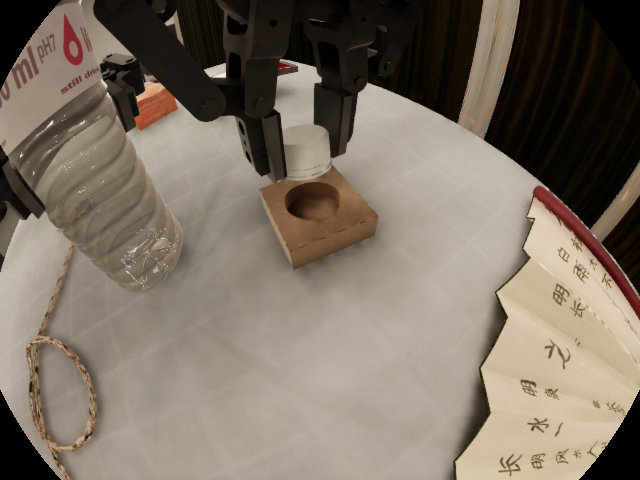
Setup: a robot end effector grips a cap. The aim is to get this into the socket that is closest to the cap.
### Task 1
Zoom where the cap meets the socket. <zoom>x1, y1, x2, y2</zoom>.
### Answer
<zoom>200, 80, 360, 240</zoom>
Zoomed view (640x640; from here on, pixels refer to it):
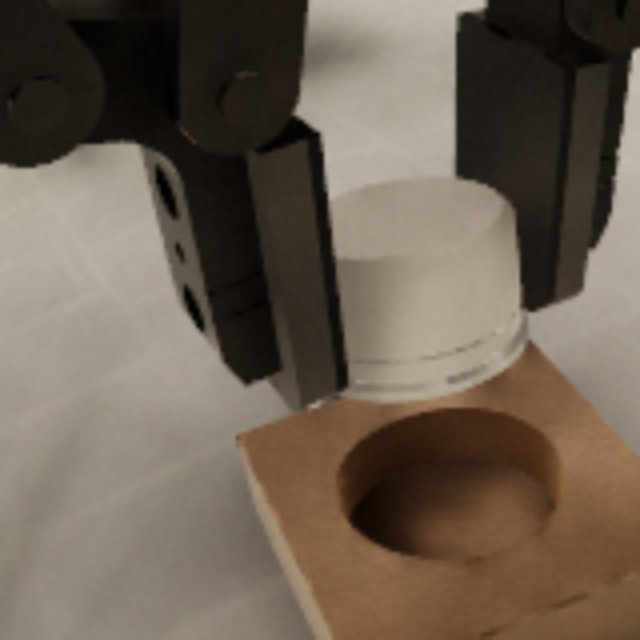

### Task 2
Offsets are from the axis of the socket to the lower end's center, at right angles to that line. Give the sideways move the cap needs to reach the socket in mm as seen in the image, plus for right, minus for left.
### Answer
+3.7 mm

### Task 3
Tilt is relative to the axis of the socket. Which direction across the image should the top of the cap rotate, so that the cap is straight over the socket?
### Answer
Right

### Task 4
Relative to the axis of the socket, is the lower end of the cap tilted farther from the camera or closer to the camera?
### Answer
closer

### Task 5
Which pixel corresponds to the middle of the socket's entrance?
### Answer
[449, 476]

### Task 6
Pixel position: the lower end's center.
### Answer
[412, 338]

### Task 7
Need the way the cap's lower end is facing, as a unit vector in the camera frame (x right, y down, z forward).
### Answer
[0.08, 0.66, 0.74]

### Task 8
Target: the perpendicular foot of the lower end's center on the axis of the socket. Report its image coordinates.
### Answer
[440, 347]

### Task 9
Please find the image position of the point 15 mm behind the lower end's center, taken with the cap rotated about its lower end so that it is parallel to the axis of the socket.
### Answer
[403, 243]

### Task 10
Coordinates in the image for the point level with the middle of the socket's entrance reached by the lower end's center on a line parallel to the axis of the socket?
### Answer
[424, 466]

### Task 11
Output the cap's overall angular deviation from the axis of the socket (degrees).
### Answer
5 degrees
